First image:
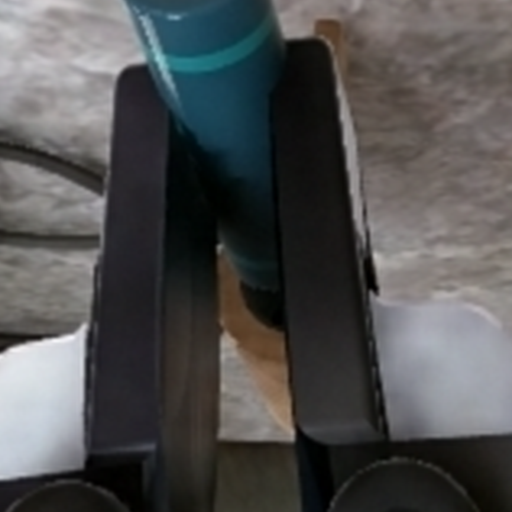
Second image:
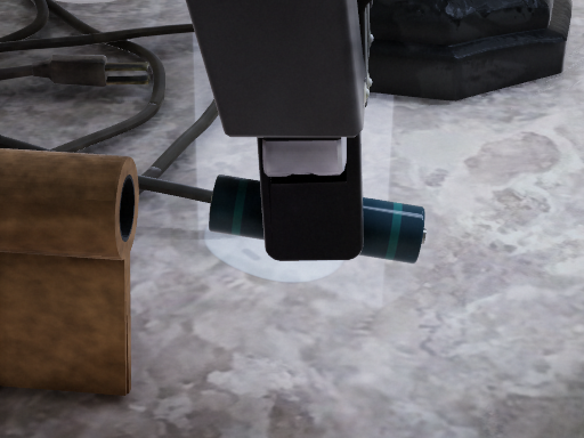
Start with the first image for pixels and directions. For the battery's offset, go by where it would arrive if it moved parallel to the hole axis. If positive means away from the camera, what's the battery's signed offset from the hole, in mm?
-3 mm
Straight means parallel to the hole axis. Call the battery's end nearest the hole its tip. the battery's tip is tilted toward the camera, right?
yes
